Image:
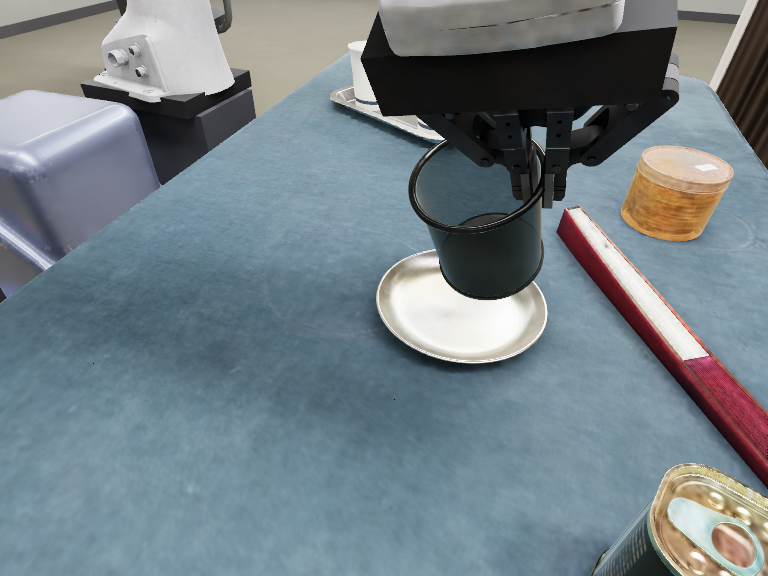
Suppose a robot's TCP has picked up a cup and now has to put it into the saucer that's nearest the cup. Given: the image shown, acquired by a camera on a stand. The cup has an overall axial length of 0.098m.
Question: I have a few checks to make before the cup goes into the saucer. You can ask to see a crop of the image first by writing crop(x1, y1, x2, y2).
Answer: crop(330, 130, 670, 470)
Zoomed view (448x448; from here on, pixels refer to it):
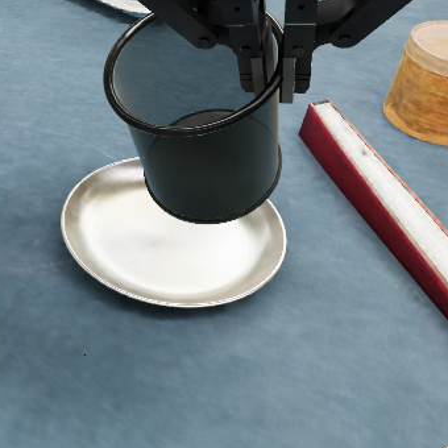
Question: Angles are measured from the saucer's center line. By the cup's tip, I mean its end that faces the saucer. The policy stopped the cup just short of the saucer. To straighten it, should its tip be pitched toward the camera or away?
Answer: Its tip should be pitched toward the camera.
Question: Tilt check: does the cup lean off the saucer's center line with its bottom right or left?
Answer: right
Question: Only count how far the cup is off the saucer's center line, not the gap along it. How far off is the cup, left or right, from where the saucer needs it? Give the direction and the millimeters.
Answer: 18 mm right
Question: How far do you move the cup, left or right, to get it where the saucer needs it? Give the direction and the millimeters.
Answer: 18 mm left
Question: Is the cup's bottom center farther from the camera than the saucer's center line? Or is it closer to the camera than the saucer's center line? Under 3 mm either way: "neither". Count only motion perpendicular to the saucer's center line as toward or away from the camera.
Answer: farther
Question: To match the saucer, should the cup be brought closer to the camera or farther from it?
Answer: Closer
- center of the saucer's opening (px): (171, 221)
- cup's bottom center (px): (211, 165)
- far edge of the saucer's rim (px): (184, 160)
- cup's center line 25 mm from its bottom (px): (206, 142)
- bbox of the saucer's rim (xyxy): [64, 158, 281, 302]
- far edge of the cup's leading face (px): (214, 112)
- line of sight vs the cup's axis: 34°
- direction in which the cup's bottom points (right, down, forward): [0.30, 0.50, 0.81]
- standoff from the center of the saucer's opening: 29 mm
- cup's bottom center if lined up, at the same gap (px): (177, 185)
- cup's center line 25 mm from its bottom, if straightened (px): (217, 132)
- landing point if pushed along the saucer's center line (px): (203, 201)
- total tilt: 26°
